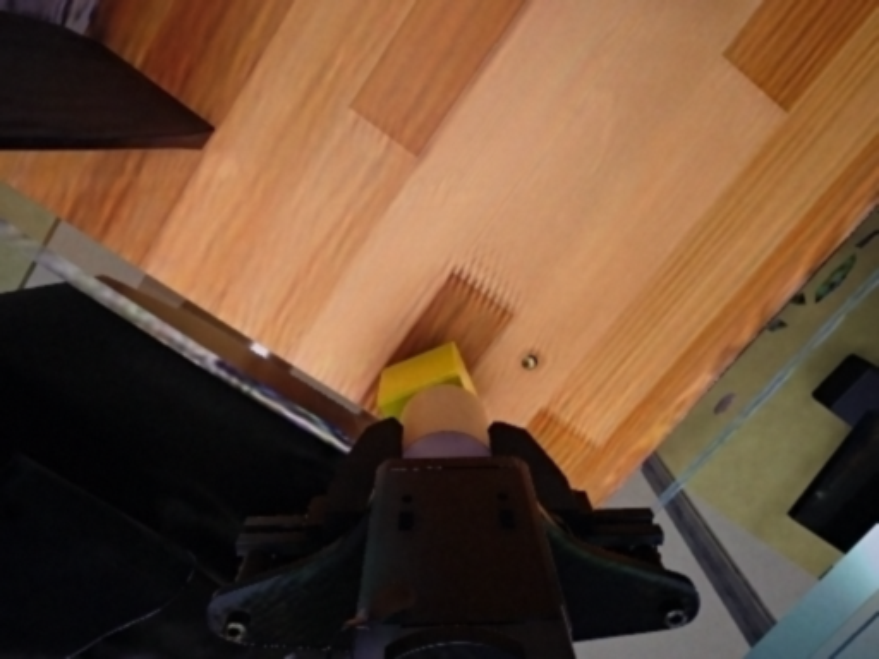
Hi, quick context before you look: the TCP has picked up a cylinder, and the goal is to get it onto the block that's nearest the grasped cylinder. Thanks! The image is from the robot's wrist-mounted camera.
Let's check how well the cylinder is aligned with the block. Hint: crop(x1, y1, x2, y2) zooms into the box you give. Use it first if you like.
crop(280, 290, 540, 550)
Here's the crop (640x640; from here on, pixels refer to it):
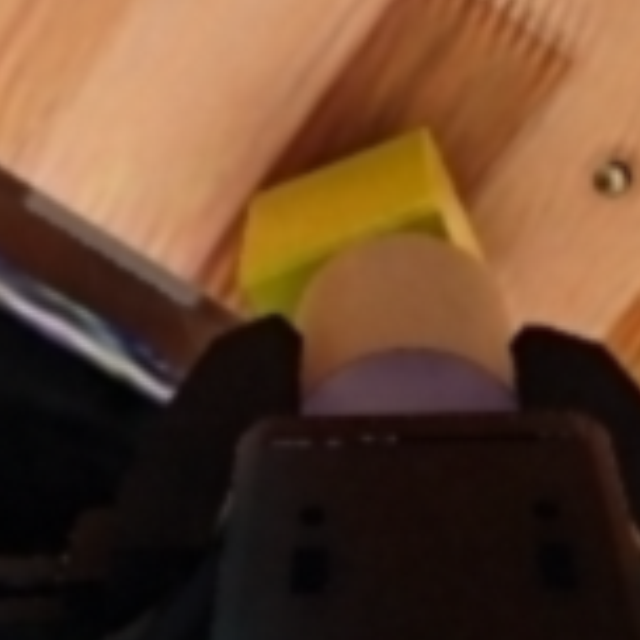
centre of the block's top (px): (374, 325)
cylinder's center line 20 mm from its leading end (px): (407, 412)
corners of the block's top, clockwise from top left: (234, 279), (434, 199), (510, 370), (316, 444)
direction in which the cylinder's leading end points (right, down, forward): [-0.01, -0.35, 0.94]
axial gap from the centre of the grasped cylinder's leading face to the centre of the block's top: 6 mm
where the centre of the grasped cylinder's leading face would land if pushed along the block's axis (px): (402, 310)
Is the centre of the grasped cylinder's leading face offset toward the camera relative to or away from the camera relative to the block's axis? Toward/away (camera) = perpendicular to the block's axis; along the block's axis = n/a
toward
